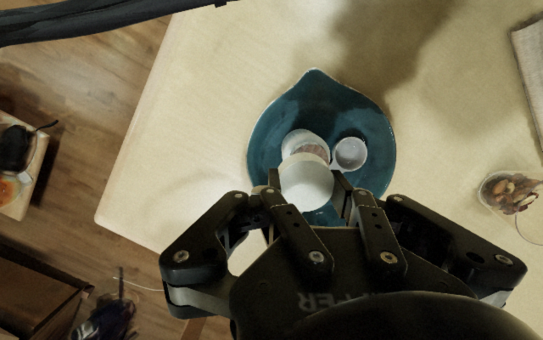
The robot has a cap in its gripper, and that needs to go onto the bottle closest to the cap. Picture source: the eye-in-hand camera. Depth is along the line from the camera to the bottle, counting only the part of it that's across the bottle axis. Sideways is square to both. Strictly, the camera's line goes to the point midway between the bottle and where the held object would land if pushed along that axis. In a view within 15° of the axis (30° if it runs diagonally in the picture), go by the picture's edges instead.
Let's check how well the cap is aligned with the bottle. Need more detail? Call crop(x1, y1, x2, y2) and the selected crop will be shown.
crop(250, 120, 370, 240)
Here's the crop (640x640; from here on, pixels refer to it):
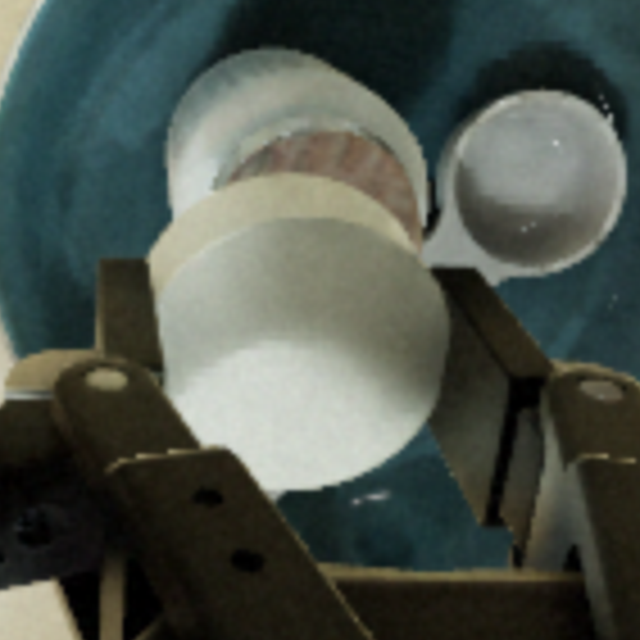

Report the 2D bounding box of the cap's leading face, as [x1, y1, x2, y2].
[134, 172, 422, 432]

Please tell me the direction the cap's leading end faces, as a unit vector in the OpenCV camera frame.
[-0.02, -0.41, 0.91]

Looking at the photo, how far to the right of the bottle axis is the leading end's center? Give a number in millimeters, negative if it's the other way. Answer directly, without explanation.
-11.6

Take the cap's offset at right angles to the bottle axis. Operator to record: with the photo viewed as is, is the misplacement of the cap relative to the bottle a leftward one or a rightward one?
Leftward

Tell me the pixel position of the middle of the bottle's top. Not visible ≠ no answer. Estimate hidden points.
(321, 232)

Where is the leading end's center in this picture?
(278, 309)

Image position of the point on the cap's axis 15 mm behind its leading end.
(294, 356)

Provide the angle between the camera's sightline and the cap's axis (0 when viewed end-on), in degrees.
28 degrees

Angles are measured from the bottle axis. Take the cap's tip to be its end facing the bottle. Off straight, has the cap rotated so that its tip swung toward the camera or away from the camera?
Toward the camera

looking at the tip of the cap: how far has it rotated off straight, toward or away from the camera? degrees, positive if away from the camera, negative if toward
-9°

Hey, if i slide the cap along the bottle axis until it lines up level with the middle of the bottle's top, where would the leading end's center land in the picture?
(259, 258)
